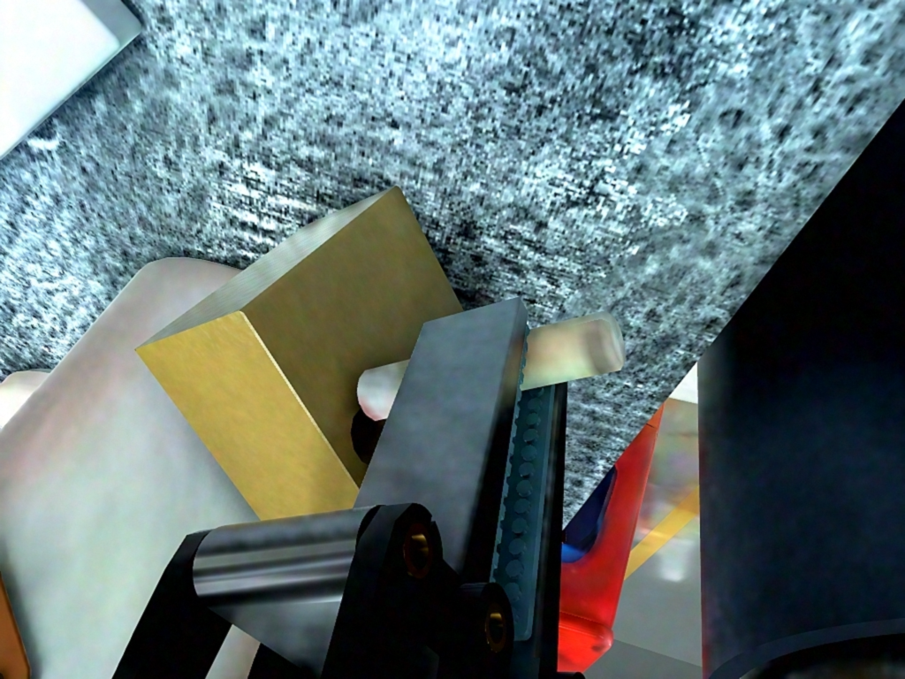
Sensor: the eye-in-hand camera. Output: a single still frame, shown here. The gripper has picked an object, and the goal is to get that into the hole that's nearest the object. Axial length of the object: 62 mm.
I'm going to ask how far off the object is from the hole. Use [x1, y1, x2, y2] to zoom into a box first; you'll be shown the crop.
[250, 290, 510, 550]
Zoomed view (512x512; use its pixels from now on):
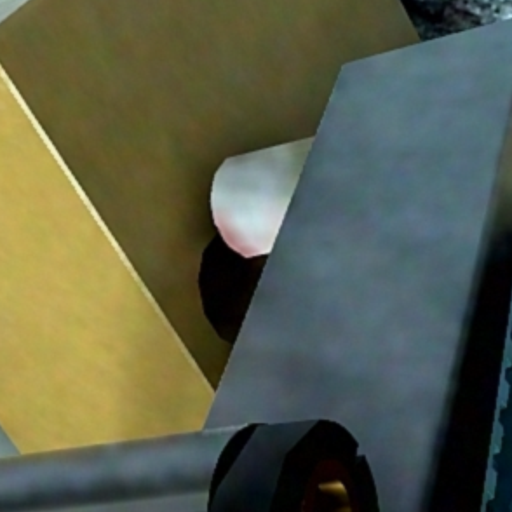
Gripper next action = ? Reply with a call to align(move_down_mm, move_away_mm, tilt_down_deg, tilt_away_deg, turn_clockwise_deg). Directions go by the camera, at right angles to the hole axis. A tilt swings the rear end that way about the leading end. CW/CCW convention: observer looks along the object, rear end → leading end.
align(9.7, 0.2, 0, -5, 0)
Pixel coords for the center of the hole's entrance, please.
(239, 287)
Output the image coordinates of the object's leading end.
(235, 208)
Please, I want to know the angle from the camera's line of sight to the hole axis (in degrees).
50°
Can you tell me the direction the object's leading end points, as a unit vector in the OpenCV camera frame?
[-0.87, 0.22, 0.45]
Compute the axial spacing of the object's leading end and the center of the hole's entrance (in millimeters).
2 mm
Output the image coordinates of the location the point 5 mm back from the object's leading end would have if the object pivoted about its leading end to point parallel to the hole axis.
(266, 201)
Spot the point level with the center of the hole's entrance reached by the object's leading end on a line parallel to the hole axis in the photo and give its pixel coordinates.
(223, 211)
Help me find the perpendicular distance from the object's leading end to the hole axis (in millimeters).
10 mm
